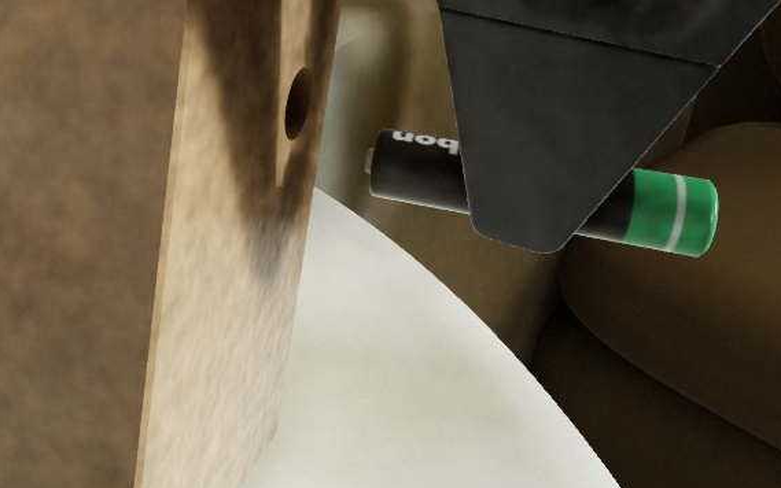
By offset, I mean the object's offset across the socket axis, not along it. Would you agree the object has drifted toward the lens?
No
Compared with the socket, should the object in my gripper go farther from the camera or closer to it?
It should go closer to the camera.
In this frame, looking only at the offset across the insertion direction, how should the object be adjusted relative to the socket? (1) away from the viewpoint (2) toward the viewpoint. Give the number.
2
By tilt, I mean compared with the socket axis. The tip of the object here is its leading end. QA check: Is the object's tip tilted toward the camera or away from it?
The tip is tilted 6° toward the camera.
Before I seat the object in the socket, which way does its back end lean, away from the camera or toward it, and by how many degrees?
Away from the camera, by 6 degrees.
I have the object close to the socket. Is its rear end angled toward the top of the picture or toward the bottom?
Top
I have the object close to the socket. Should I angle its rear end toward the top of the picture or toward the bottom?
Bottom
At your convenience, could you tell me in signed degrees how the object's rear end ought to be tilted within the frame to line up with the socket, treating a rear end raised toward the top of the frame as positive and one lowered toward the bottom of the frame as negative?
-3°
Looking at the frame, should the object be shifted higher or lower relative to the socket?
Higher
